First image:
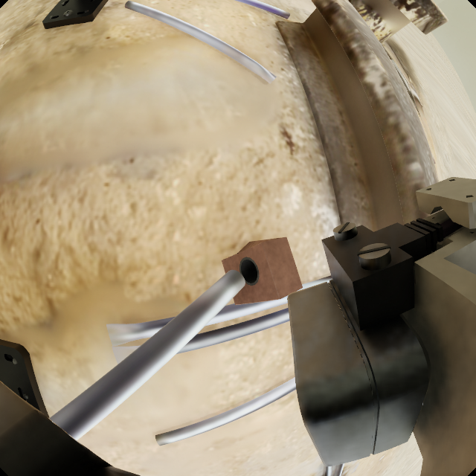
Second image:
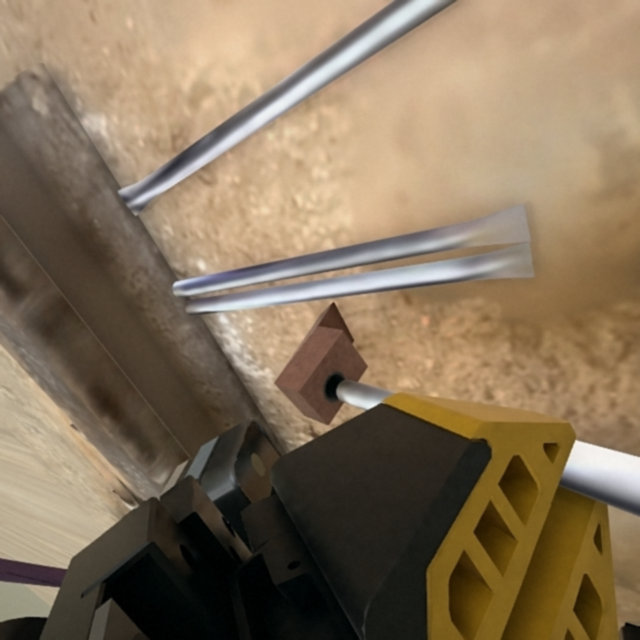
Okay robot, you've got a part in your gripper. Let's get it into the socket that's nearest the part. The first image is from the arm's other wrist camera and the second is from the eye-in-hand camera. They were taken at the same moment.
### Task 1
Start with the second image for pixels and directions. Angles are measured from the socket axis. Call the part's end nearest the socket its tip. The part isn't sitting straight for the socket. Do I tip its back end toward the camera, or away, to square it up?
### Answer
Away

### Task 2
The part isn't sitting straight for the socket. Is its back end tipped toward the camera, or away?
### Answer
Toward

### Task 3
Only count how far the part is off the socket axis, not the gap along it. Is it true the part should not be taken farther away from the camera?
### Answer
No
